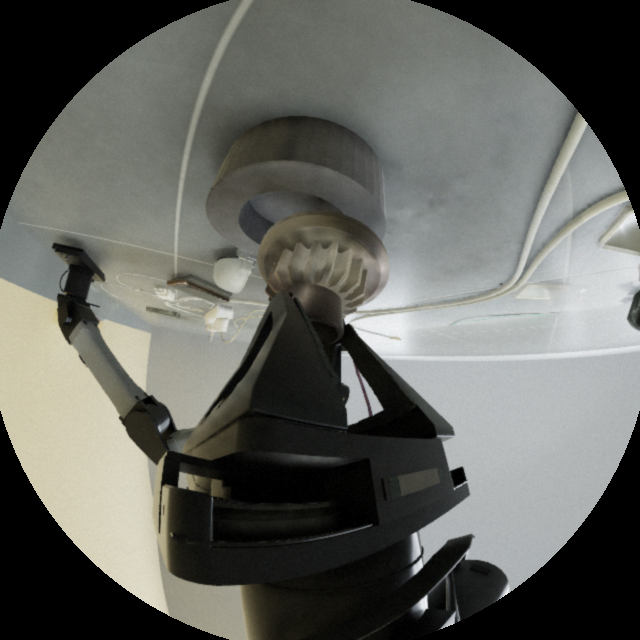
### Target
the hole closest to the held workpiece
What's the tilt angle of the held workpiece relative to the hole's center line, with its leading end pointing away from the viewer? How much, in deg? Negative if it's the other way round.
20

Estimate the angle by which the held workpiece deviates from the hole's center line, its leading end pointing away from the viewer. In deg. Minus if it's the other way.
20

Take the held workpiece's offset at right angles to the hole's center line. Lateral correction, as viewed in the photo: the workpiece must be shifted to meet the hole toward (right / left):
Left

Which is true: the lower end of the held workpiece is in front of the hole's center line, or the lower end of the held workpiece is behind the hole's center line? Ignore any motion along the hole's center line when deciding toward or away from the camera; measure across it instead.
In front

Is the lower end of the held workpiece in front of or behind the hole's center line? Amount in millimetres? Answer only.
16.5 mm in front
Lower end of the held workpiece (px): (322, 266)
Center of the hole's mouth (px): (293, 229)
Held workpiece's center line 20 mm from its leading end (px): (317, 292)
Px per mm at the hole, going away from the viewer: 0.7
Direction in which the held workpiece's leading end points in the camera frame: [0.14, -0.85, 0.50]
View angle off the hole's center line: 58°
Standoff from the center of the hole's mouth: 33.5 mm
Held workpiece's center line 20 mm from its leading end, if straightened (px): (319, 298)
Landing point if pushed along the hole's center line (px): (327, 221)
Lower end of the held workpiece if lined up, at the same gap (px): (286, 271)
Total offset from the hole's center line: 27.9 mm
